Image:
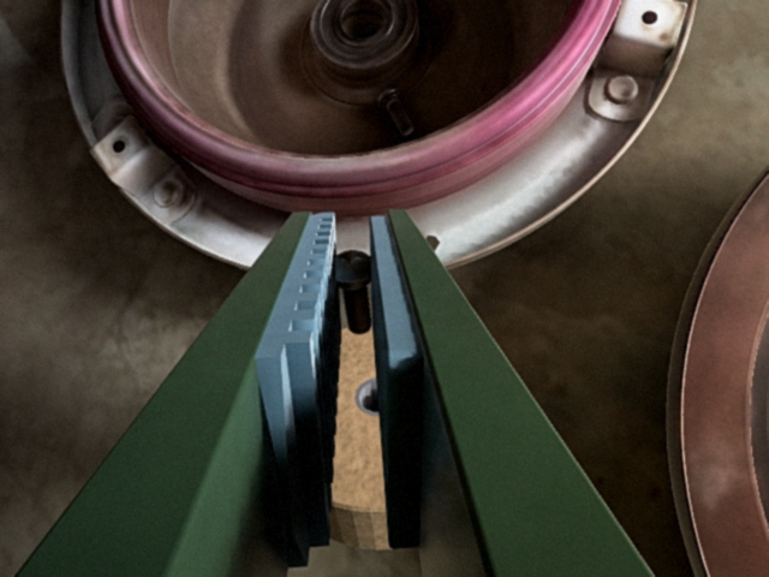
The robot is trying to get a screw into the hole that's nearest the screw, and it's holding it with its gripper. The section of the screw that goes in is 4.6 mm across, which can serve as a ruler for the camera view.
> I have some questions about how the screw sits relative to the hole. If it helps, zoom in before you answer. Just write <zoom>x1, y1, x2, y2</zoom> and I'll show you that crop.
<zoom>270, 250, 520, 500</zoom>
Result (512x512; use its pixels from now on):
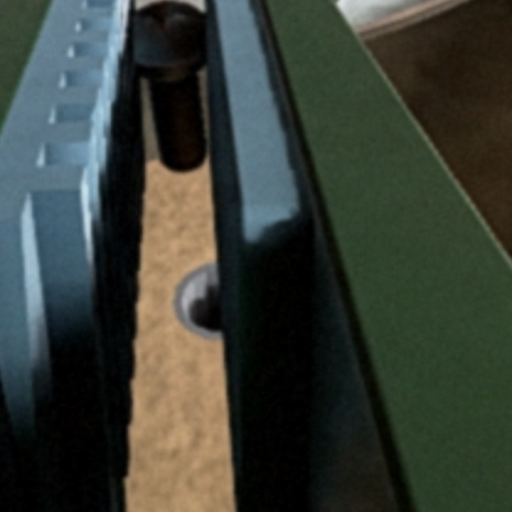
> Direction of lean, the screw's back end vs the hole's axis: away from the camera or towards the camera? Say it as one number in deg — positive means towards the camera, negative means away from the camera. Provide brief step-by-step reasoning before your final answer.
If it were straight, the screw would be seen about 49° from end-on
It's seen about 48° from end-on
Its back end leans 49 - 48 = 1° towards the camera, so its leading end points away from the camera
Answer: 1
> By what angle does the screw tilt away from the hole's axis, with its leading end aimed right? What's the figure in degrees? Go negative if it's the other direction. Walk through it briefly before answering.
Leading end at (184, 158)
10 mm back along its center line: (171, 73)
If it were straight, that would be at (173, 72)
The difference has a component of 1.4 px left
At about 11.48 px/mm, that's 1.4 / 11.48 = 0.1 mm
Its back end leans asin(0.1 / 10) = 1° that way, so its leading end points right
Answer: 1
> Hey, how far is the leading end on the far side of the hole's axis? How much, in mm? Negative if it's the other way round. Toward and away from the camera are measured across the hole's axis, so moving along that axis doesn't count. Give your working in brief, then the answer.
Leading end at (184, 158), hole at (222, 298)
Gap along the axis ≈ 11.0 mm
Pushed straight in, it lands at (195, 239)
Its miss has a component of 62.1 px away from the camera
Scale that way ≈ 7.8 px/mm
Offset = 62.1 / 7.8 = 8.0 mm
Answer: 8.0
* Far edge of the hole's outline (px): (218, 267)
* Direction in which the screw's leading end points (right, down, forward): [0.08, 0.80, 0.60]
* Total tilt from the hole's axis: 1°
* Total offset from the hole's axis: 8.2 mm
